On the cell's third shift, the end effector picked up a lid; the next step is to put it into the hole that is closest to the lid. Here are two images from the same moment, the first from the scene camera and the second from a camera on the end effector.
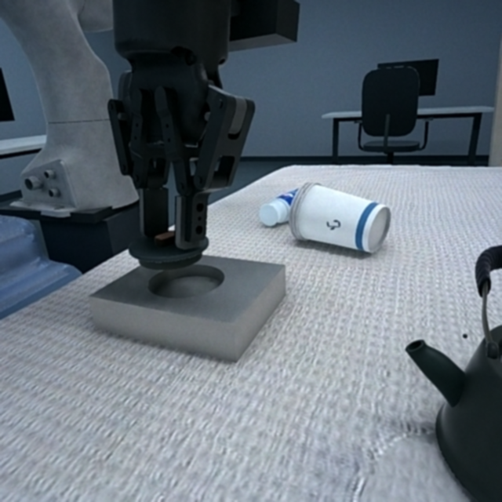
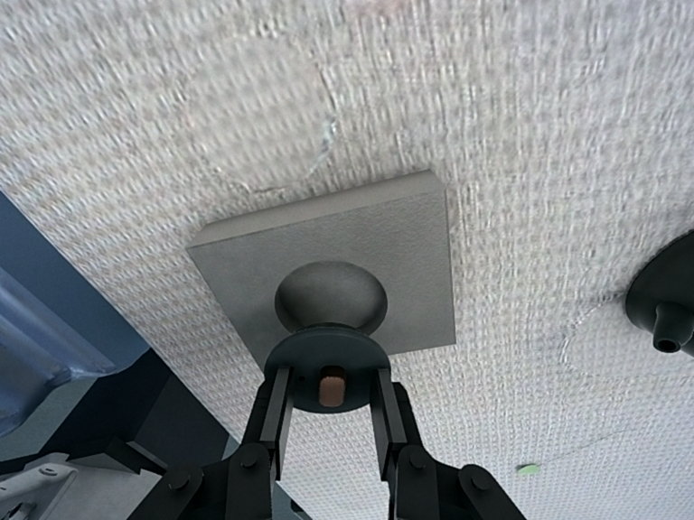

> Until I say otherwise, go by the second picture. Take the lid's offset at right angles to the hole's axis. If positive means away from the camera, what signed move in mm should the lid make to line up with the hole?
-12 mm
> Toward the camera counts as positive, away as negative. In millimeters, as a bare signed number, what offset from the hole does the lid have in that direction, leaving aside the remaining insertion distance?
-12
